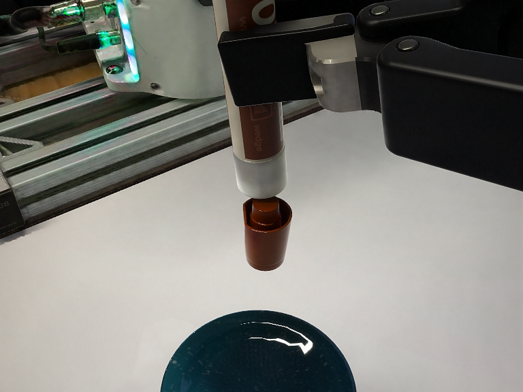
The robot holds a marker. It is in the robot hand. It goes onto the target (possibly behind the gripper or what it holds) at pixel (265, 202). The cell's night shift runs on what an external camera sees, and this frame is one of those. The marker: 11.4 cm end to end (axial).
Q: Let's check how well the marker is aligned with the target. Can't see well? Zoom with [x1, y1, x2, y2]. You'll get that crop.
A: [210, 100, 330, 220]
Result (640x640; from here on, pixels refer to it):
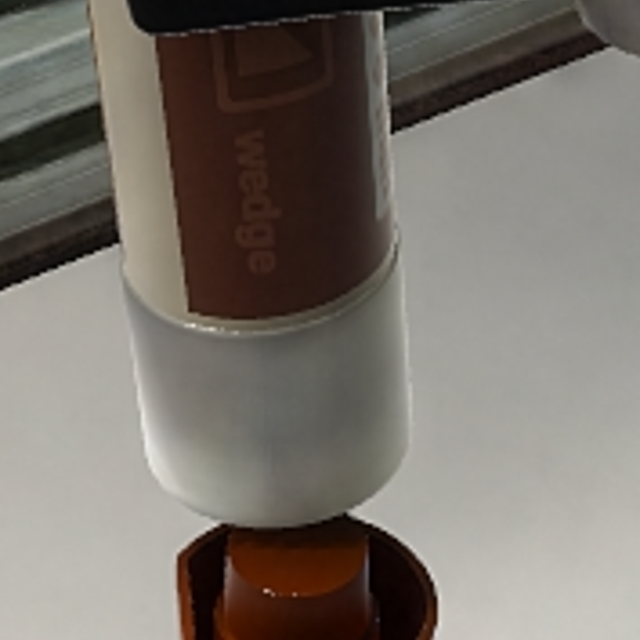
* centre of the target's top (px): [298, 547]
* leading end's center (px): [279, 438]
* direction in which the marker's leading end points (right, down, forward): [0.08, 0.73, 0.68]
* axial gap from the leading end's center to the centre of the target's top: 1.4 mm
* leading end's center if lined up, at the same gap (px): [298, 531]
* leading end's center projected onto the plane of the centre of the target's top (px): [279, 454]
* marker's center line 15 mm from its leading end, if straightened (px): [279, 260]
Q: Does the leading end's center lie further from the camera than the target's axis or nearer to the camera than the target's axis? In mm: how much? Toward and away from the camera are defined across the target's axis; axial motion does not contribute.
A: 9.0 mm further
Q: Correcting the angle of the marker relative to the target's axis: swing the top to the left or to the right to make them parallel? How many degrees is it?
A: 5 degrees right
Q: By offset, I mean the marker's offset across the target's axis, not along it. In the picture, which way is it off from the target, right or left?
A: left
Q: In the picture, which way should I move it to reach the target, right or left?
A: right
